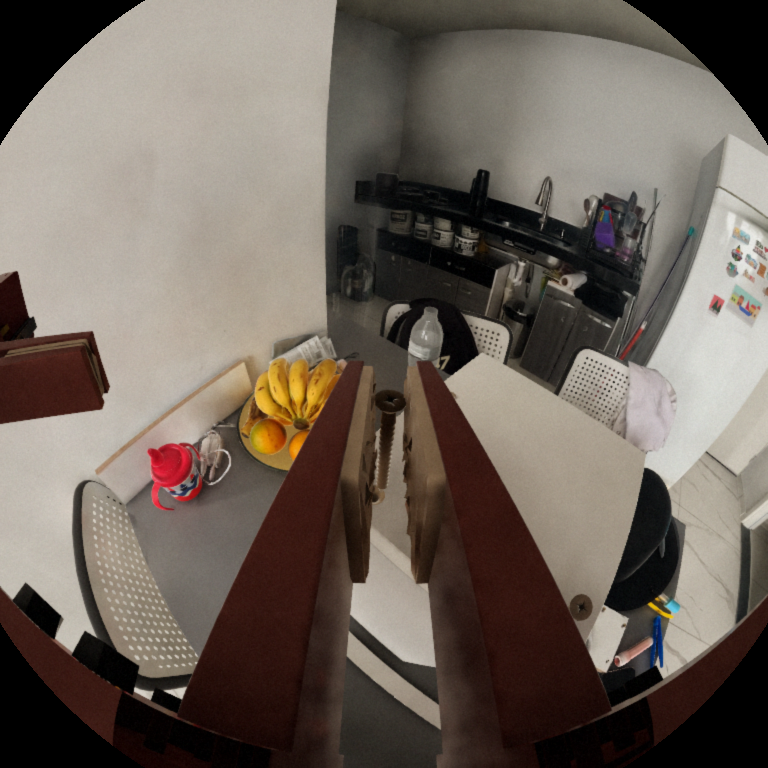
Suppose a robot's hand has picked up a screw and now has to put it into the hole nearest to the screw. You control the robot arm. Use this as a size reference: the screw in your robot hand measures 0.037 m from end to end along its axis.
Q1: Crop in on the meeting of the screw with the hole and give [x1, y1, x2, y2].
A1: [290, 420, 440, 570]
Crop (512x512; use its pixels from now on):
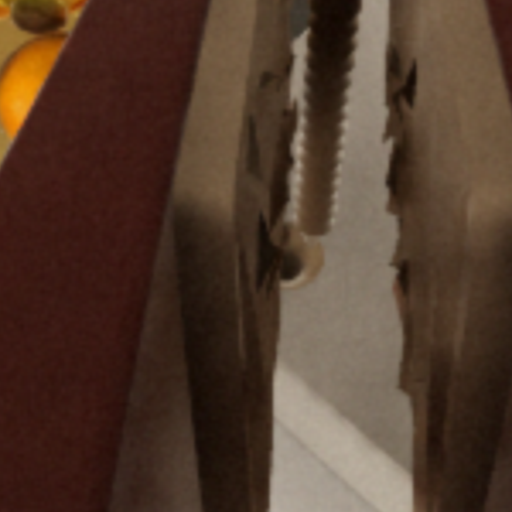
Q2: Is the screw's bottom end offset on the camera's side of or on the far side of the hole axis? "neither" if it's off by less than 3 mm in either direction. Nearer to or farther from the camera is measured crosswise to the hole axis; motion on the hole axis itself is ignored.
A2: camera's side
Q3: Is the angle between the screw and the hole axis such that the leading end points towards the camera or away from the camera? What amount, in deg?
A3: towards, 4 deg
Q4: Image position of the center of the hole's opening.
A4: (285, 255)
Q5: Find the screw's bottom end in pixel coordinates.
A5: (310, 250)
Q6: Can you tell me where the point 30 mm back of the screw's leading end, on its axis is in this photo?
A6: (335, 5)
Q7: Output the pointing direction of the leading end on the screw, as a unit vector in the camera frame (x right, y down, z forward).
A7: [-0.06, 0.80, 0.60]
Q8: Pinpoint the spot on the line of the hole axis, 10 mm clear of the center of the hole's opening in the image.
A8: (289, 203)
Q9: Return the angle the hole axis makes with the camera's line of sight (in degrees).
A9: 29 deg
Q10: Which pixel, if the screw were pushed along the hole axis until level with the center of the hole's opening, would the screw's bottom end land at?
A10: (304, 299)
